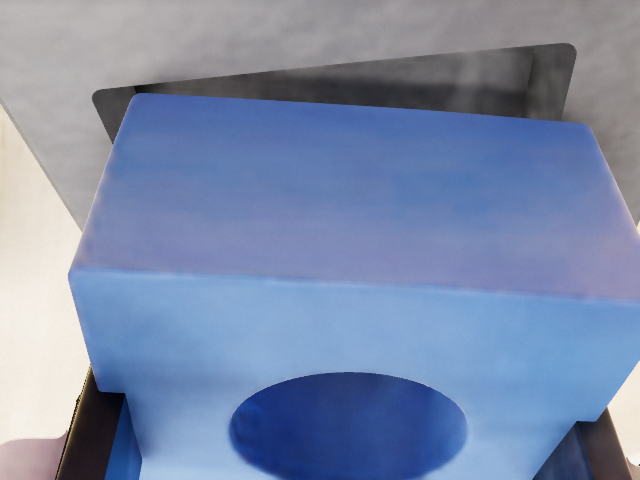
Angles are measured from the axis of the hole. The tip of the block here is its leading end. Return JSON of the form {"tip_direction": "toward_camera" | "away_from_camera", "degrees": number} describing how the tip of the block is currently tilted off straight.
{"tip_direction": "away_from_camera", "degrees": 8.1}

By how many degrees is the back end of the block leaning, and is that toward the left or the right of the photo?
2.6°, toward the left.

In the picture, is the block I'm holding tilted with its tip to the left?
No

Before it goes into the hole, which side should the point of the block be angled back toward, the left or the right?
It should be angled back toward the left.

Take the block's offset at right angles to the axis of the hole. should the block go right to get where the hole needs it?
yes

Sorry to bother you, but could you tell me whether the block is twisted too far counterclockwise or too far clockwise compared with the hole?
Clockwise

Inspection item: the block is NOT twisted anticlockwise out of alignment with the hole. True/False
True

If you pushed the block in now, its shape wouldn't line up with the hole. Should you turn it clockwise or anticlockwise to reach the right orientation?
Turn it anticlockwise.

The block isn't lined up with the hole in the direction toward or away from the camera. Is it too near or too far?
Too far

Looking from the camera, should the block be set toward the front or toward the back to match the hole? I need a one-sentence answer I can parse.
It should be set toward the front.
